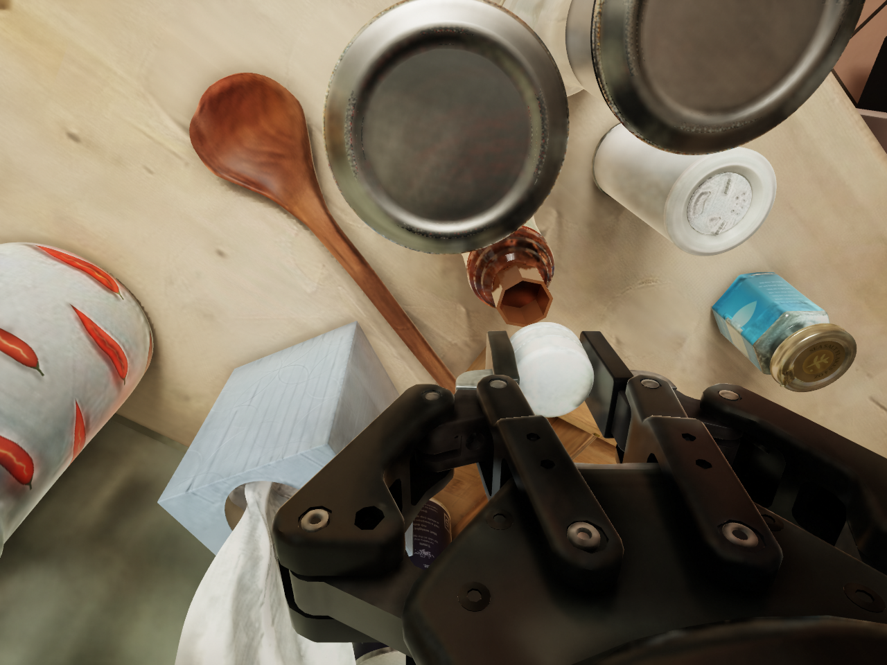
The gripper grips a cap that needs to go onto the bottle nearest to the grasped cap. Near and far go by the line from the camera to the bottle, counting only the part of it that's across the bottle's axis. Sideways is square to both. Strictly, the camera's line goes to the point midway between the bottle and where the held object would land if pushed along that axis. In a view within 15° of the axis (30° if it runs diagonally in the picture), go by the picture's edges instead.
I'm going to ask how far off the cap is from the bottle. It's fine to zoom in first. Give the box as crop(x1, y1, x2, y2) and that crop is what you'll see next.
crop(440, 210, 660, 430)
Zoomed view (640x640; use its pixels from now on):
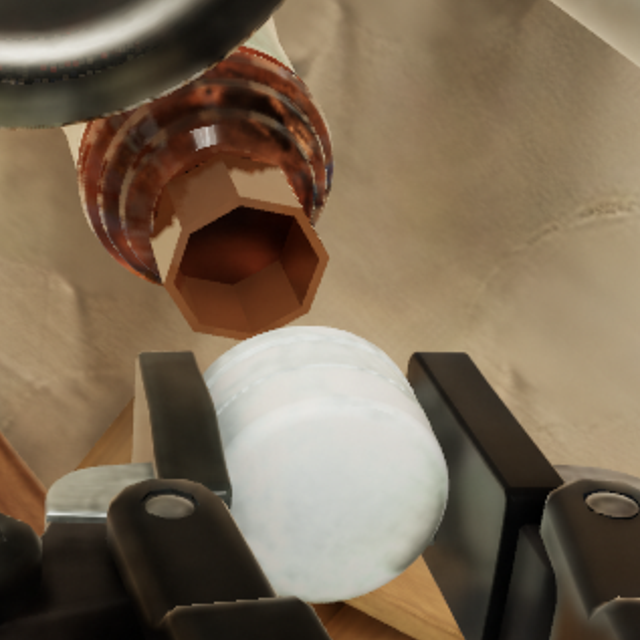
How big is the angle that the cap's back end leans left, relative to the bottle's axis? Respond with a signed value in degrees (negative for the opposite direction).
0.0
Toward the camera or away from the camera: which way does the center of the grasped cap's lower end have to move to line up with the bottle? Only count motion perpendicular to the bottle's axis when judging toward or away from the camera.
Toward
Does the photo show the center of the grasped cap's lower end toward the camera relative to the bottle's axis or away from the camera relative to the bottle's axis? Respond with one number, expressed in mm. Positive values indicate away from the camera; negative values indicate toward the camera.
4.6
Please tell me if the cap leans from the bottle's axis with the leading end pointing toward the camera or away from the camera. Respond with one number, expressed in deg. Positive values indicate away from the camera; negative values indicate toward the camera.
5.9
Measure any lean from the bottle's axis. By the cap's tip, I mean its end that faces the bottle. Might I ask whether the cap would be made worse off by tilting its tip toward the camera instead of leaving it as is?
No
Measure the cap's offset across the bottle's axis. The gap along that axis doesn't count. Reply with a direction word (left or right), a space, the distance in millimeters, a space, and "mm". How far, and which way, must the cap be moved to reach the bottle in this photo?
right 1.7 mm
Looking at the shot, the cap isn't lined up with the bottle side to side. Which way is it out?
Left
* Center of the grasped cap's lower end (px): (296,428)
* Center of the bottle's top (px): (246,271)
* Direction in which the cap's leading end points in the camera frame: [0.00, -0.43, 0.90]
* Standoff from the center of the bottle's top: 34.5 mm
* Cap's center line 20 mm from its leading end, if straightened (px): (334,525)
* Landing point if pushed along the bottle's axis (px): (245,300)
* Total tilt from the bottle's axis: 5.9°
